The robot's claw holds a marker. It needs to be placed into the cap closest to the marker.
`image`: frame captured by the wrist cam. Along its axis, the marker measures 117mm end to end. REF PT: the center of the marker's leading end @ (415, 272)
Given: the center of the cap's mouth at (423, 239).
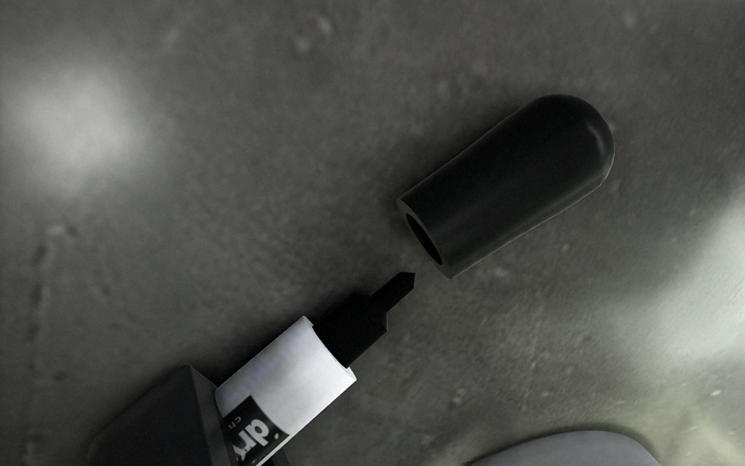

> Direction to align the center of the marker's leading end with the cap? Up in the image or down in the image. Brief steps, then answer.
Leading end at (415, 272), cap at (423, 239)
Gap along the axis ≈ 3.4 mm
Pushed straight in, it lands at (430, 262)
Its miss has a component of 23.2 px down in the image
Scale that way ≈ 5.6 px/mm
Offset = 23.2 / 5.6 = 4.1 mm
Answer: Up
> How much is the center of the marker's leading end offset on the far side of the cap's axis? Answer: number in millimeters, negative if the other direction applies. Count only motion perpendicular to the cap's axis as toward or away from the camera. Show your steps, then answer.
Leading end at (415, 272), cap at (423, 239)
Gap along the axis ≈ 3.4 mm
Pushed straight in, it lands at (430, 262)
Its miss has a component of 8.3 px away from the camera
Scale that way ≈ 0.85 px/mm
Offset = 8.3 / 0.85 = 9.8 mm
Answer: +9.8
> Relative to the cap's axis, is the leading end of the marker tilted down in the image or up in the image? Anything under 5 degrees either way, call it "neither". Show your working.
Leading end at (415, 272)
30 mm back along its center line: (291, 380)
If it were straight, that would be at (281, 364)
The difference has a component of 18.8 px down in the image
At about 5.54 px/mm, that's 18.8 / 5.54 = 3.4 mm
Its tail end leans asin(3.4 / 30) = 7° that way, so its leading end points up in the image
Answer: Up
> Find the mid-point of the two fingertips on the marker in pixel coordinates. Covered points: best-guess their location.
(190, 437)
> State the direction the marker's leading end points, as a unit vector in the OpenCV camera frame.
[0.76, -0.64, 0.12]
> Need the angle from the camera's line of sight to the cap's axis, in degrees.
81 degrees
